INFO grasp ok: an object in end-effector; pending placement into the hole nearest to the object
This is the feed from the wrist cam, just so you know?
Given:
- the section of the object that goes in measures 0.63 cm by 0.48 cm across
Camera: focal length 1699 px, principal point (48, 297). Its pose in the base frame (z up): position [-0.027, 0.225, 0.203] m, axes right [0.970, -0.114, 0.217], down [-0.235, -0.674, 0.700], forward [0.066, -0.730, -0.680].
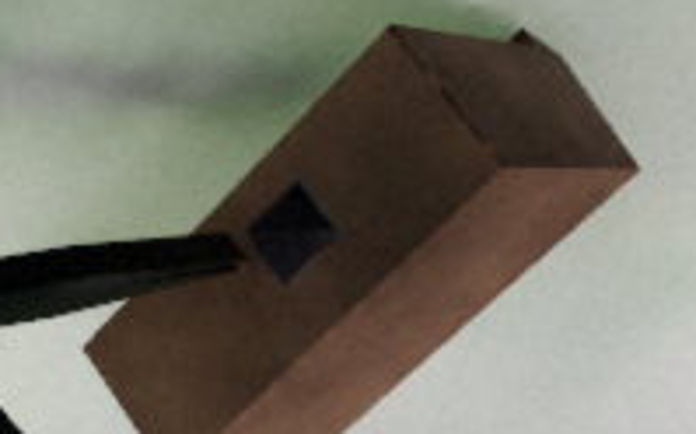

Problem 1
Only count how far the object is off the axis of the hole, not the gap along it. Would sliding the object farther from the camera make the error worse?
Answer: Yes
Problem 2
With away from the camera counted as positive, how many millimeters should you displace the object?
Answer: -8.5 mm
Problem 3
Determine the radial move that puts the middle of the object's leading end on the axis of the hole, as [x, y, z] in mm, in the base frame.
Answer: [6.4, 4.8, 3.5]
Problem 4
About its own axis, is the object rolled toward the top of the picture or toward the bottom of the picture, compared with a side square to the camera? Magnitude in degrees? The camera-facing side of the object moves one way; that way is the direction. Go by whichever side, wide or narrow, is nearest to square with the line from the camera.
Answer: 32.4 deg up
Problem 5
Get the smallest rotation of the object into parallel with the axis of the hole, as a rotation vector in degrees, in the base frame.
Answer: [-3, -2, -2]
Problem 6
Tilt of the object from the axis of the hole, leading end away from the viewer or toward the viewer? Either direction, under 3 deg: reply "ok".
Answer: ok
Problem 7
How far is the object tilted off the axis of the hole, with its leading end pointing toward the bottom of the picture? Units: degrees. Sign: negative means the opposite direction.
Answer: -3.7
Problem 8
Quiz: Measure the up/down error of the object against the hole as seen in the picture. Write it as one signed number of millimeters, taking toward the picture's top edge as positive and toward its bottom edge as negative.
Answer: -2.2 mm
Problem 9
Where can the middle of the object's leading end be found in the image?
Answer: (231, 251)
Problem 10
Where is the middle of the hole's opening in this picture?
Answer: (291, 232)
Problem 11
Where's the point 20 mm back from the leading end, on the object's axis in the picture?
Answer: (146, 266)
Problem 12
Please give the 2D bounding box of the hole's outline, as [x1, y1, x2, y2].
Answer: [246, 180, 337, 284]
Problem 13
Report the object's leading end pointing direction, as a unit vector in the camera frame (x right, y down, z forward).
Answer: [0.62, -0.12, 0.78]
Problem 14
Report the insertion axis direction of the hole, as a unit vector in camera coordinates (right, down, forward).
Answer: [0.63, -0.05, 0.77]
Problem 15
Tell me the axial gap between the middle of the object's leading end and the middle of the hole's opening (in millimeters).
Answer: 1.7
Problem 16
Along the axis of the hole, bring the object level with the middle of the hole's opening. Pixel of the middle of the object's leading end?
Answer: (238, 251)
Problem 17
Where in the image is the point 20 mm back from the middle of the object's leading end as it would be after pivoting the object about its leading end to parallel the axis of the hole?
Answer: (143, 256)
